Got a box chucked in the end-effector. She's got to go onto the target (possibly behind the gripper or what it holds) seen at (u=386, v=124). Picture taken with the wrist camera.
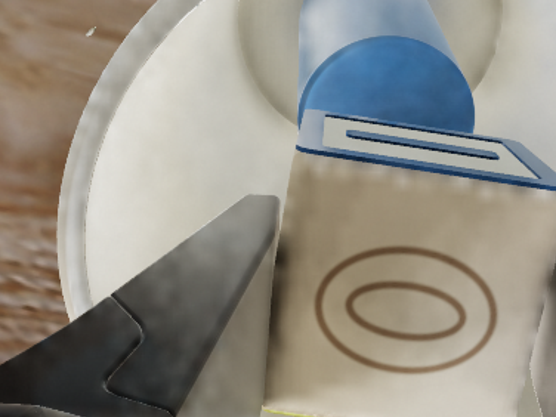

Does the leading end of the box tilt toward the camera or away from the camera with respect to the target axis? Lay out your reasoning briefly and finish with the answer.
Leading end at (389,230)
20 mm back along its center line: (403,286)
If it were straight, that would be at (404,312)
The difference has a component of 24.2 px toward the camera
At about 7.22 px/mm, that's 24.2 / 7.22 = 3.4 mm
Its rear end leans asin(3.4 / 20) = 10° that way, so its leading end points away from the camera
Answer: away
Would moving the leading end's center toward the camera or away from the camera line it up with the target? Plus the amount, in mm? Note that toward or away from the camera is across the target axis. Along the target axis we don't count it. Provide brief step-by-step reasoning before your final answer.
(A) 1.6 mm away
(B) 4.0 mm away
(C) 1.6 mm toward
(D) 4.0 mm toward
Leading end at (389,230), target at (386,124)
Gap along the axis ≈ 28.0 mm
Pushed straight on, it lands at (374,149)
Its miss has a component of 21.9 px away from the camera
Scale that way ≈ 5.53 px/mm
Offset = 21.9 / 5.53 = 4.0 mm
Answer: D
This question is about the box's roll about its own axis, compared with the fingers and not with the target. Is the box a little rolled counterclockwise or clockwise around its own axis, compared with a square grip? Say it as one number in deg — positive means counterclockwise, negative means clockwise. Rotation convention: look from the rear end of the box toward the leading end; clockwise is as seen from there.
-7
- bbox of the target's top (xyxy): [297, 37, 475, 204]
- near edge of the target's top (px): (368,39)
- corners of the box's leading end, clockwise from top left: (304,104), (518,139), (469,348), (268,315)
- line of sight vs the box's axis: 20°
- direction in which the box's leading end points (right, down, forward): [0.02, -0.24, 0.97]
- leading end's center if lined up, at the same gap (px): (403,201)
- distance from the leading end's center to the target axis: 4.8 mm
